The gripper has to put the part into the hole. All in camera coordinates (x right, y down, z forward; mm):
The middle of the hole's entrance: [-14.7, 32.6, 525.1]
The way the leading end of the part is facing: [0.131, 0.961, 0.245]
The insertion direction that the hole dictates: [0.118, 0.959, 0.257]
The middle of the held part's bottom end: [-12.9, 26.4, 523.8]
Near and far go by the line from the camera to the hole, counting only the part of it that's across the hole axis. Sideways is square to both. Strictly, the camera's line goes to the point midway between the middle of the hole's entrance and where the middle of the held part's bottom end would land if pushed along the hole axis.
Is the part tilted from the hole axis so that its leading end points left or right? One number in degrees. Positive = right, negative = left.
0.7
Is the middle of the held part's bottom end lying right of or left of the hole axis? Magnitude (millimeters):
2.6 mm right
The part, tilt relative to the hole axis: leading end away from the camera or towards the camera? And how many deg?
0.8° towards
